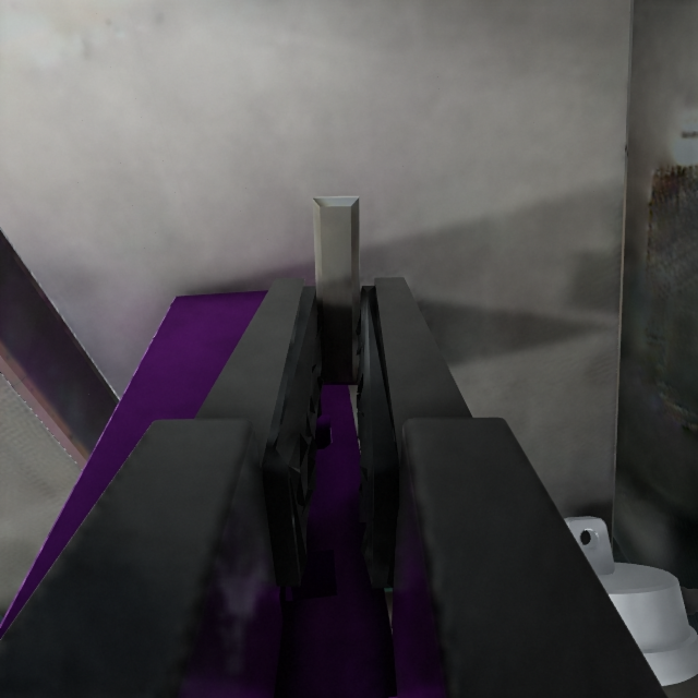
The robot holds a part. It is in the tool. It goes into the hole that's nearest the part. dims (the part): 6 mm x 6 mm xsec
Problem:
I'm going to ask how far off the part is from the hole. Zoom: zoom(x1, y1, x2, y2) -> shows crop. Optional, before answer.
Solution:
zoom(190, 130, 540, 480)
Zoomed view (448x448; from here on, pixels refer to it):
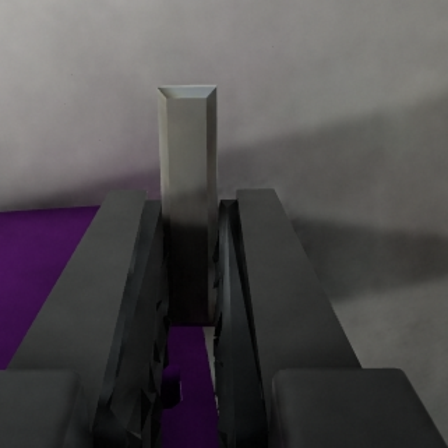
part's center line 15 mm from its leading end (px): [190, 196]
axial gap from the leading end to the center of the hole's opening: 0.70 cm
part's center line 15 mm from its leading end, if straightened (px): [188, 204]
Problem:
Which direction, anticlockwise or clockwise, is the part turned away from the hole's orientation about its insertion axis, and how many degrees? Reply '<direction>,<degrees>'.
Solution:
clockwise,8
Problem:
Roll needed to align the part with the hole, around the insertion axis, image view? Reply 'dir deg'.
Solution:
ccw 8
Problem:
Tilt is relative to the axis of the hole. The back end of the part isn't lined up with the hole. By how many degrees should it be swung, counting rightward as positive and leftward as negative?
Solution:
-2°
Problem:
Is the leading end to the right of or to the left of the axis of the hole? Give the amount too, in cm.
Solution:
0.59 cm right
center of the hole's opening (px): [148, 387]
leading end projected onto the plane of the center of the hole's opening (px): [195, 365]
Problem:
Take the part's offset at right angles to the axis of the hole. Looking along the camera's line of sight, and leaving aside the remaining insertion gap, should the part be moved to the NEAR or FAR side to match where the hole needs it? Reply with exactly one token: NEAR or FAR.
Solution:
NEAR
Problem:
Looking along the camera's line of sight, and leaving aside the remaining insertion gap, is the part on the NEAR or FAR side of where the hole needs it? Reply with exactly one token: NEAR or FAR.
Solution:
FAR
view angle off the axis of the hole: 49°
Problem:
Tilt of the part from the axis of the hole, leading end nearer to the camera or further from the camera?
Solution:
nearer
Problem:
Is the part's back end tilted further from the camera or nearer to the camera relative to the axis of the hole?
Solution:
further
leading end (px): [193, 319]
